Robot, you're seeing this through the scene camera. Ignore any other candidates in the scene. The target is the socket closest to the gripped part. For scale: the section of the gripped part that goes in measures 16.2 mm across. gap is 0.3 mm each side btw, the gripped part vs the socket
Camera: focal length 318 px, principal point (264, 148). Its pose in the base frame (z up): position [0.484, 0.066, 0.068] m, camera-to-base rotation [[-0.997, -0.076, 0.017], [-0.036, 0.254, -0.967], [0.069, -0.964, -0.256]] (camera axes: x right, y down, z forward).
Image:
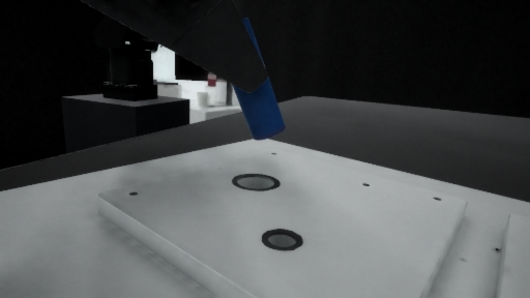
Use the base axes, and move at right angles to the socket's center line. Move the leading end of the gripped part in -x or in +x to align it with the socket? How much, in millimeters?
+x, 4 mm

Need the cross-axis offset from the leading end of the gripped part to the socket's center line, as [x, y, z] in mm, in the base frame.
[4.5, 8.0, 0.0]

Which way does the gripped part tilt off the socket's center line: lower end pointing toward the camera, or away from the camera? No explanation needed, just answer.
Away

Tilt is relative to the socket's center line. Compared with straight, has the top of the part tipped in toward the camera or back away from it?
It has tipped 5 degrees in toward the camera.

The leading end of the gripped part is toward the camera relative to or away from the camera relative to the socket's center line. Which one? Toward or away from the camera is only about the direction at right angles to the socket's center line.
Away

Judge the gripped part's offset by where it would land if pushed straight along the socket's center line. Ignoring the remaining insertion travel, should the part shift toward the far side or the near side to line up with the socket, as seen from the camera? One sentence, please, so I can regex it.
It should shift toward the near side.

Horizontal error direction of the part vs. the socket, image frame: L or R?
R

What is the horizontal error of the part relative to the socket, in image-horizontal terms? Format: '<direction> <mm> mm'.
right 5 mm

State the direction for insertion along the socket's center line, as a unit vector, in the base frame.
[0.00, 0.00, -1.00]

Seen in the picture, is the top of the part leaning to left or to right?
left

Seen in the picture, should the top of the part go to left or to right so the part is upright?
right

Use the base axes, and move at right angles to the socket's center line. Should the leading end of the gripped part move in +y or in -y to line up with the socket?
+y
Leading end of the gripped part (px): (269, 133)
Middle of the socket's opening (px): (255, 181)
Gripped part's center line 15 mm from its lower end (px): (258, 102)
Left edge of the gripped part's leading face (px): (252, 138)
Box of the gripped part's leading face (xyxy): [252, 126, 285, 140]
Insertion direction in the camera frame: [-0.07, 0.96, 0.26]
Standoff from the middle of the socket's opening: 21 mm
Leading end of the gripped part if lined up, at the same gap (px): (258, 136)
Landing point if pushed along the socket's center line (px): (266, 176)
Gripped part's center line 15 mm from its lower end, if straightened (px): (271, 100)
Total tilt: 23°
